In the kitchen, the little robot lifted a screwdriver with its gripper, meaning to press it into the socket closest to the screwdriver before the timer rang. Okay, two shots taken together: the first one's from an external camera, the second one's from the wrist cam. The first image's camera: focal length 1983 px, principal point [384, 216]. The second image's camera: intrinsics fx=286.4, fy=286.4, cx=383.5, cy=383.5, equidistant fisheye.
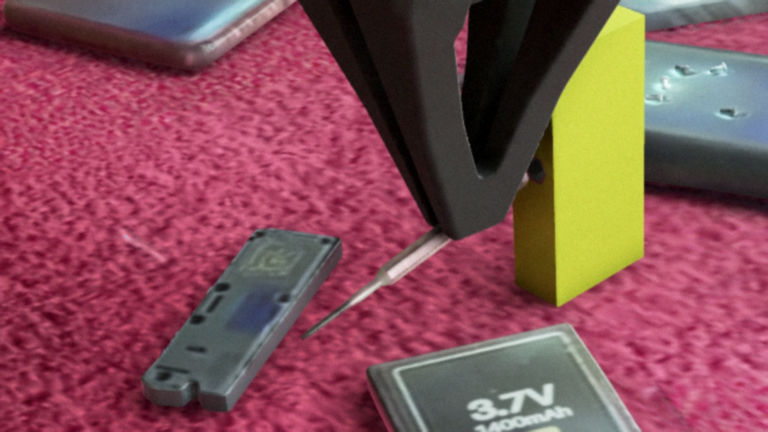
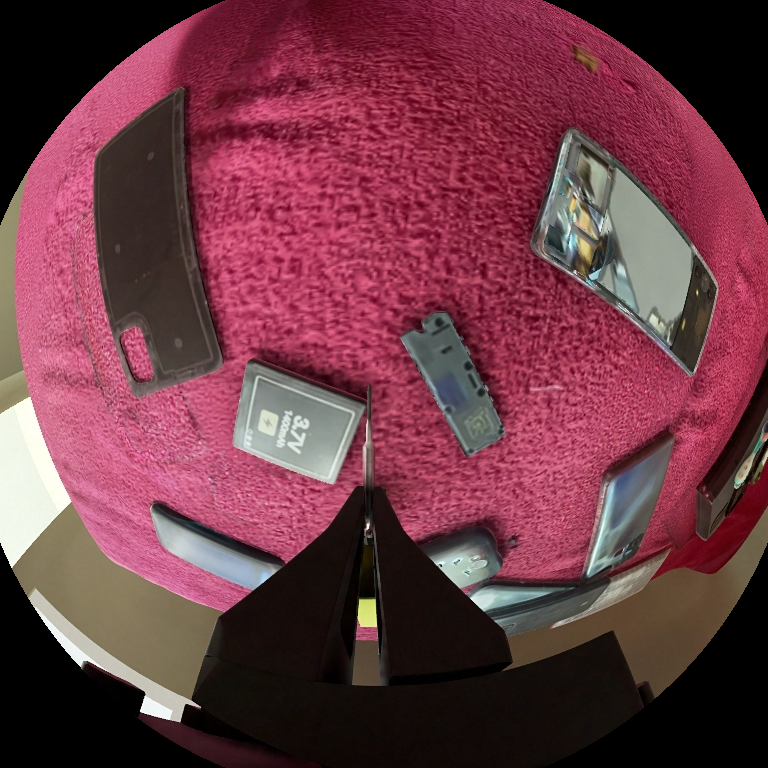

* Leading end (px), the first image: [523, 173]
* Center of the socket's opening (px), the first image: [534, 169]
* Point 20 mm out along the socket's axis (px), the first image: [468, 204]
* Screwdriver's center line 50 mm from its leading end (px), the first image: [348, 305]
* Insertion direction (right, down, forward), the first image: [0.75, -0.39, 0.54]
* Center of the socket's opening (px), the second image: [369, 540]
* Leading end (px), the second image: [369, 535]
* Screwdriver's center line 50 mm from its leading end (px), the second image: [368, 418]
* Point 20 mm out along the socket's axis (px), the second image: [364, 507]
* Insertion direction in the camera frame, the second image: [0.06, 0.94, 0.34]
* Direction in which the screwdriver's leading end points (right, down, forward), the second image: [-0.01, 0.99, 0.10]
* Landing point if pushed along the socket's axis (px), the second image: [369, 540]
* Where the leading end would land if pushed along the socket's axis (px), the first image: [534, 168]

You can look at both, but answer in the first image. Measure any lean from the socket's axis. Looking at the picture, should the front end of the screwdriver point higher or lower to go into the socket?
lower

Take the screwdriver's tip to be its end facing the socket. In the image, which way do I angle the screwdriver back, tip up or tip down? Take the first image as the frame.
Tip down

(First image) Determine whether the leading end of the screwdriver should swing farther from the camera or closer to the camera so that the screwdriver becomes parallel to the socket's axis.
Farther

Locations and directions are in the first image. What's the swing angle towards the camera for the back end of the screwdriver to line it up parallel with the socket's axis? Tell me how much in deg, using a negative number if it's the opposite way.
12

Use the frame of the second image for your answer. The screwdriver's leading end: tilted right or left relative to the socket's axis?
Left

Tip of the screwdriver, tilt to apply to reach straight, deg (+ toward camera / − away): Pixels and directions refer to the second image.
-13°

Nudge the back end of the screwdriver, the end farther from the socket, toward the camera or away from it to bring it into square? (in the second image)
Toward the camera
